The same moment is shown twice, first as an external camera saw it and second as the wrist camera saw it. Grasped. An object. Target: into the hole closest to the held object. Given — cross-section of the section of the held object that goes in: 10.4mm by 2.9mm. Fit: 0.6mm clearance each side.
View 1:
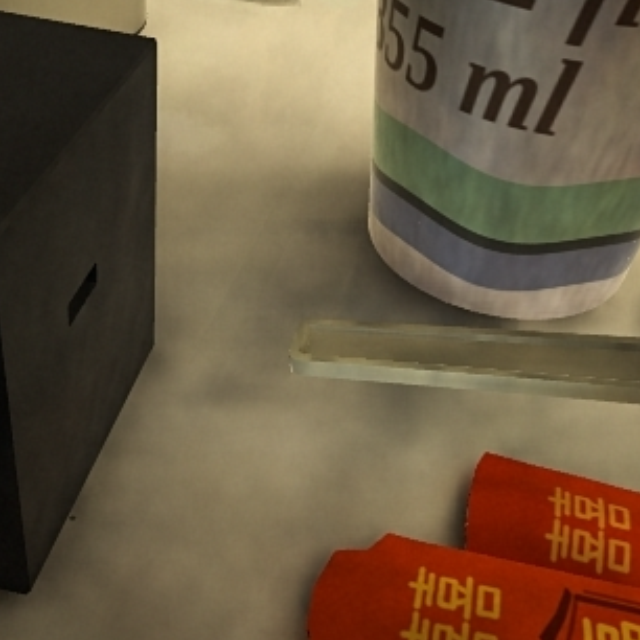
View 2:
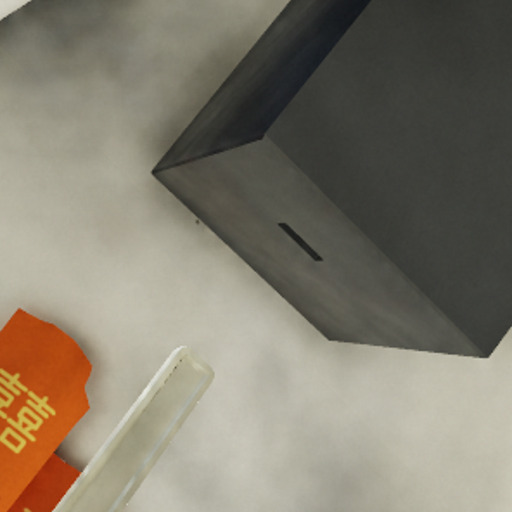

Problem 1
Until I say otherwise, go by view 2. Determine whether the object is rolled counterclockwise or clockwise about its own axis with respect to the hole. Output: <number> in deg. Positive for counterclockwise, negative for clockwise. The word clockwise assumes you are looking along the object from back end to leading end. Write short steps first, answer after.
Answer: Across its leading end, its midline runs from [181, 343] to [215, 374]
Matched to the hole, that would run from [181, 343] to [214, 374]
So it's rolled about 2° counterclockwise
Final answer: 2
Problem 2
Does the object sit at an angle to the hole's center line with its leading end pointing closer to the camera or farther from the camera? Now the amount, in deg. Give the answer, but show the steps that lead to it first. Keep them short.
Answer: If it were straight, the object would be seen about 80° from end-on
It's seen about 69° from end-on
Its back end leans 80 - 69 = 11° closer to the camera, so its leading end points farther from the camera
Final answer: 11° farther
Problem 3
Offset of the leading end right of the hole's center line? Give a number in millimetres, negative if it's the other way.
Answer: -1.7
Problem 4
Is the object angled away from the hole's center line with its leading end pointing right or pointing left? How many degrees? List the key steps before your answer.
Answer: Leading end at [198, 359]
30 mm back along its center line: [110, 479]
If it were straight, that would be at [104, 479]
The difference has a component of 5.2 px right
At about 5.24 px/mm, that's 5.2 / 5.24 = 1.0 mm
Its back end leans asin(1.0 / 30) = 2° that way, so its leading end points left
Final answer: 2° left
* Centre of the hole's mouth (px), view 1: [83, 293]
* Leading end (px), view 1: [294, 345]
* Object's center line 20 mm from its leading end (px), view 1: [436, 355]
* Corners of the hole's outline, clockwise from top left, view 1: [96, 260], [97, 282], [68, 328], [67, 305]
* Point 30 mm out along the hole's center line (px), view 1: [284, 334]
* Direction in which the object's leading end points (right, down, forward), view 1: [-0.97, -0.07, 0.23]
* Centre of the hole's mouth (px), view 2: [300, 241]
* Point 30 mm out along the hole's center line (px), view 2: [210, 357]
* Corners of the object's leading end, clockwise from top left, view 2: [177, 344], [184, 342], [218, 373], [211, 375]
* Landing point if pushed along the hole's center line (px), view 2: [294, 236]
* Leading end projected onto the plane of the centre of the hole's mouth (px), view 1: [78, 301]
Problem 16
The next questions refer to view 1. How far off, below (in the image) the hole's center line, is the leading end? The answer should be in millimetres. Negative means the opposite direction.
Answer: 1.3
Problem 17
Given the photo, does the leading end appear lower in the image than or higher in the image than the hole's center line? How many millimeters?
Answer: 1.3 mm lower
